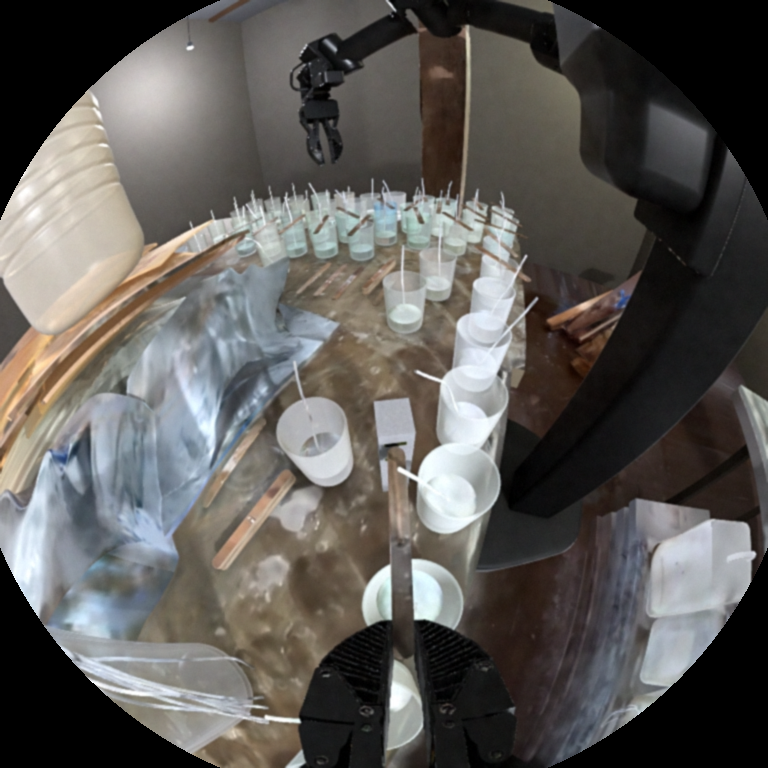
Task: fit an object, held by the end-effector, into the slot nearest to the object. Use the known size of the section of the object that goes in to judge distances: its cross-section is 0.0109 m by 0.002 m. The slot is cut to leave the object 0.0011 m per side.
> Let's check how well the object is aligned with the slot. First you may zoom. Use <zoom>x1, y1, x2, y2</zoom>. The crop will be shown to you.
<zoom>340, 420, 440, 520</zoom>
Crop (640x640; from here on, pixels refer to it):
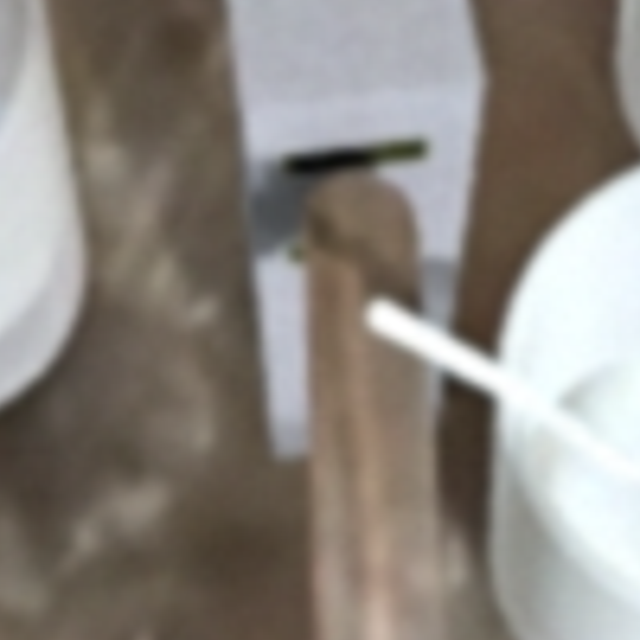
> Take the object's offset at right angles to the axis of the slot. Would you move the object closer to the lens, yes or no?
No
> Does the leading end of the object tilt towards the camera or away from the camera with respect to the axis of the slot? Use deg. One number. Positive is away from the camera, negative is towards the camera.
4
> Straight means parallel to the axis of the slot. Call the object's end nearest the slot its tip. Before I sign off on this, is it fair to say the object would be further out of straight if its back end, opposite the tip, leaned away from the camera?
No
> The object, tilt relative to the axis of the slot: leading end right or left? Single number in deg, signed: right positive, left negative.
5
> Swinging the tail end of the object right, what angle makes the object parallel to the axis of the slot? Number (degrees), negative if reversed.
5
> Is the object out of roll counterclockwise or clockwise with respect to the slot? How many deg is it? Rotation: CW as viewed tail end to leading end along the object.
8° clockwise
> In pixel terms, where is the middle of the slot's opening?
[355, 157]
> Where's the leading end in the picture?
[357, 175]
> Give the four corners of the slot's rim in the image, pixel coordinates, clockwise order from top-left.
[288, 154], [422, 139], [420, 159], [289, 174]
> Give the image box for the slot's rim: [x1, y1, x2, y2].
[288, 139, 422, 174]
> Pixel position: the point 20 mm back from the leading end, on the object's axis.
[365, 361]
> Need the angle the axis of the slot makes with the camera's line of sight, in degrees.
63
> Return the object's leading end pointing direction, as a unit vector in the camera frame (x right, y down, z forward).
[-0.02, -0.73, 0.68]
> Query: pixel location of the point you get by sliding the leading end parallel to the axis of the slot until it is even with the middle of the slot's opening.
[353, 145]
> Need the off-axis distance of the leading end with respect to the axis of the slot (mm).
2.6
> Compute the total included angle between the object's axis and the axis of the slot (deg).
6
